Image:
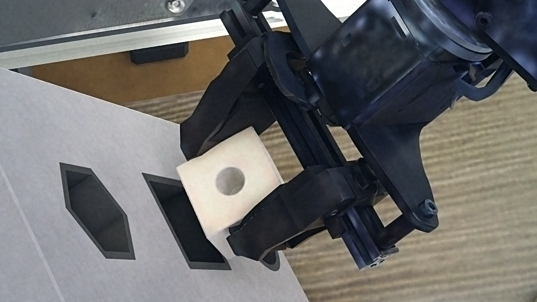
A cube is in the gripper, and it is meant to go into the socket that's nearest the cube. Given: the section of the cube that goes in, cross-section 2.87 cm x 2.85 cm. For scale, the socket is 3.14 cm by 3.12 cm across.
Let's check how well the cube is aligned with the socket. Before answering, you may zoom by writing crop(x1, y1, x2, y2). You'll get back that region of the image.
crop(120, 112, 310, 302)
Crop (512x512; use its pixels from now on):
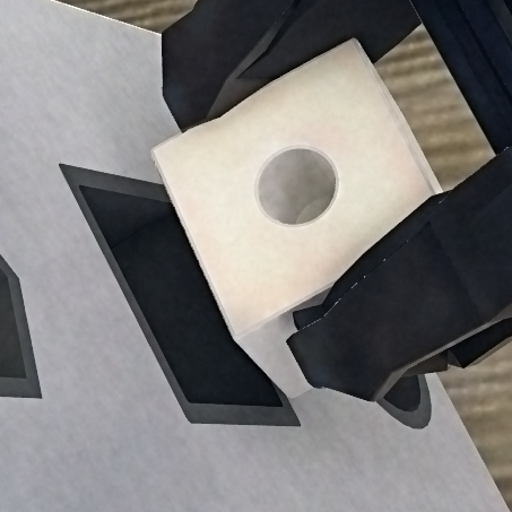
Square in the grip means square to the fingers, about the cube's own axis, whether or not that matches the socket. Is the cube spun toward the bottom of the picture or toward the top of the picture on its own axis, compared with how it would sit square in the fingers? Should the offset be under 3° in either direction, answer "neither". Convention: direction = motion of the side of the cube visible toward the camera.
up
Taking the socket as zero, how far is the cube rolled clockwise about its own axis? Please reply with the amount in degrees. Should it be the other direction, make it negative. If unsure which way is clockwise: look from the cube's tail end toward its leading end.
8
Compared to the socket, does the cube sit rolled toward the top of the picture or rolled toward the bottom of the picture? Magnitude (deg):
up, 8°
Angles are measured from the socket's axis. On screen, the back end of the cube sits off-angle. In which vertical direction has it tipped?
Down
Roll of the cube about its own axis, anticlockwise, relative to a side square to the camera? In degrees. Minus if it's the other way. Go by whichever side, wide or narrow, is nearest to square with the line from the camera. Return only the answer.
-23
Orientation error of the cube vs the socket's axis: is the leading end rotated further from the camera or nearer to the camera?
nearer
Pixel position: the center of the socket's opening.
[183, 298]
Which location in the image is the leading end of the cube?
[218, 278]
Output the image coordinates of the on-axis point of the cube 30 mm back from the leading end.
[424, 168]
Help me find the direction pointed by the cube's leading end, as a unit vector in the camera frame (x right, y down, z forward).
[-0.88, 0.47, 0.02]
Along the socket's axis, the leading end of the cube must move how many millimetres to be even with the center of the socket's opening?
5 mm
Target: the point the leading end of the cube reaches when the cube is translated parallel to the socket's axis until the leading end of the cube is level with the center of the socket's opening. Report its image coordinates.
[183, 300]
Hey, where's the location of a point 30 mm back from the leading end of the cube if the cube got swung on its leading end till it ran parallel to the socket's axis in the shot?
[409, 157]
